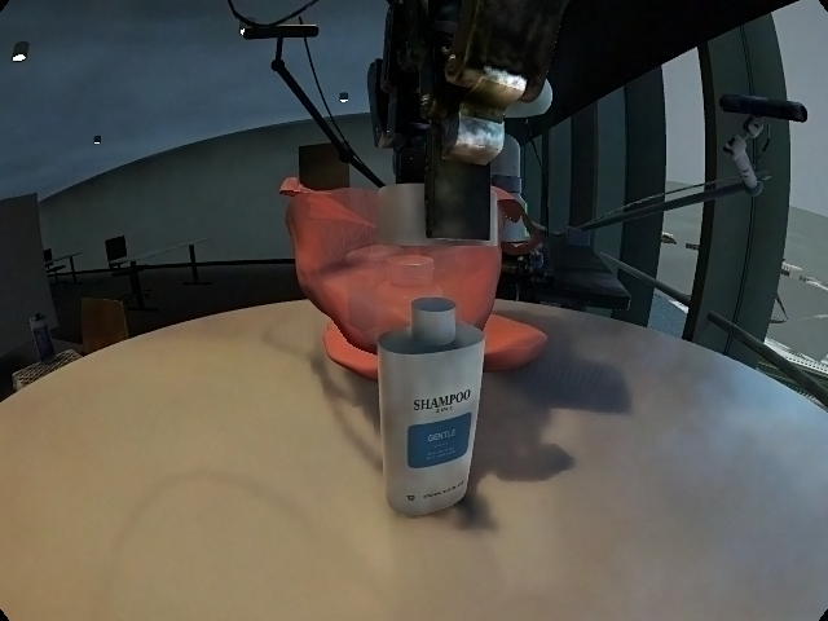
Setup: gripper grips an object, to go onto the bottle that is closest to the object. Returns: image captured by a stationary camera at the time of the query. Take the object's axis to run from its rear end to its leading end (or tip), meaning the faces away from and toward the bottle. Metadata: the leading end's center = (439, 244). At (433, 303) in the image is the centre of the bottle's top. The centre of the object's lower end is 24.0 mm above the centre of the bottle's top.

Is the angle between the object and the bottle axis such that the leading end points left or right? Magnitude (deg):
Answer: right, 1°

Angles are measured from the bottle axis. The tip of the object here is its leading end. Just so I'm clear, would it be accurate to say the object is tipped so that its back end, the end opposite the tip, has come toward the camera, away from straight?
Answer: No

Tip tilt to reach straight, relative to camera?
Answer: 8° away from the camera.

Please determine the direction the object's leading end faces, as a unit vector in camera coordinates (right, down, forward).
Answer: [0.00, 0.98, 0.20]

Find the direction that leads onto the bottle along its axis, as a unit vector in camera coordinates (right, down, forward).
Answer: [-0.01, 0.94, 0.35]

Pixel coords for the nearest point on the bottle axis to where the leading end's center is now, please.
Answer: (435, 243)

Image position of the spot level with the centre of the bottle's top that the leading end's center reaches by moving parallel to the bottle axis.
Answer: (437, 306)

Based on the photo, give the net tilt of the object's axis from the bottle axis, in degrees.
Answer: 9°
